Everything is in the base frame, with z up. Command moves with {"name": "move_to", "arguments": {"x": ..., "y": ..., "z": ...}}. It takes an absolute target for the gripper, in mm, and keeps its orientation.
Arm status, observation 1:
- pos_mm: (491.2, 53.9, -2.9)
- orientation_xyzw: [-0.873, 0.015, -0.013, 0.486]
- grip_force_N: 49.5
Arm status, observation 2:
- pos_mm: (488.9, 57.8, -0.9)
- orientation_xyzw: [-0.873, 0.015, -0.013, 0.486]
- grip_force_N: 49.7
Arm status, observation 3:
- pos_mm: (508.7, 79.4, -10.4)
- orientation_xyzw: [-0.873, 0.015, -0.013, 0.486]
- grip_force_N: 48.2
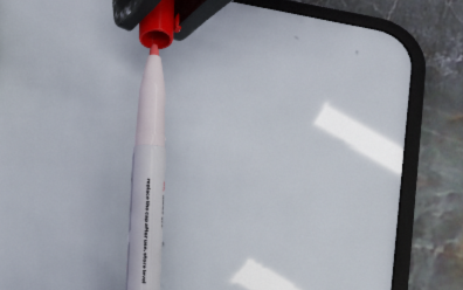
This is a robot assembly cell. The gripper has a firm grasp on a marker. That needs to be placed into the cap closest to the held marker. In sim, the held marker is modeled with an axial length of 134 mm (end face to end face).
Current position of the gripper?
(508.7, 79.4, -10.4)
